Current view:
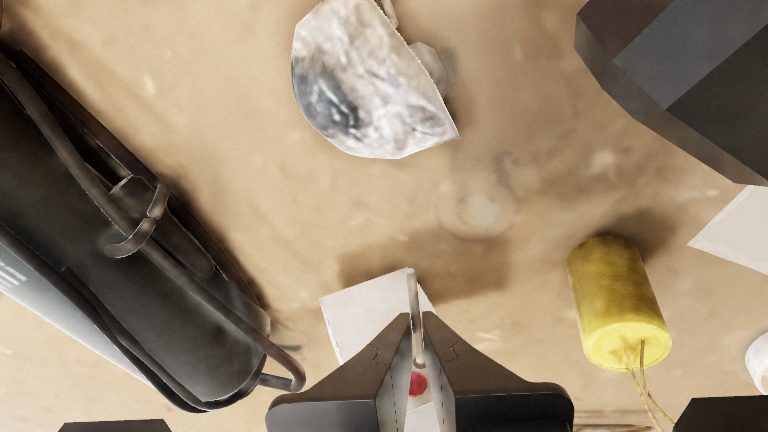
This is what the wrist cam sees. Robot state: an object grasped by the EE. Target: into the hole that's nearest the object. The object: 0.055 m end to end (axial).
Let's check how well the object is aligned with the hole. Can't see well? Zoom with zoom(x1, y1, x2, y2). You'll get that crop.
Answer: zoom(350, 290, 480, 420)
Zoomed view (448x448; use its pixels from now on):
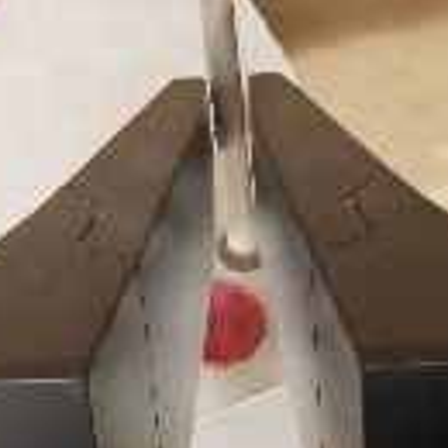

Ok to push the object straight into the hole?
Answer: No. Move the object 4.5 mm left and 1.6 mm away from the camera. Then guide it straight in.
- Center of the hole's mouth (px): (216, 323)
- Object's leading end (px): (244, 256)
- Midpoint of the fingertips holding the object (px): (234, 100)
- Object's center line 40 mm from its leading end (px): (219, 33)
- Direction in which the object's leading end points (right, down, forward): [0.11, 0.79, 0.60]
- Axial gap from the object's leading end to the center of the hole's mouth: 15.8 mm
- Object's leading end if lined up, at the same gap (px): (206, 249)
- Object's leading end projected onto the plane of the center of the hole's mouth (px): (252, 330)
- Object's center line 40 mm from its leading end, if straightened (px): (219, 36)
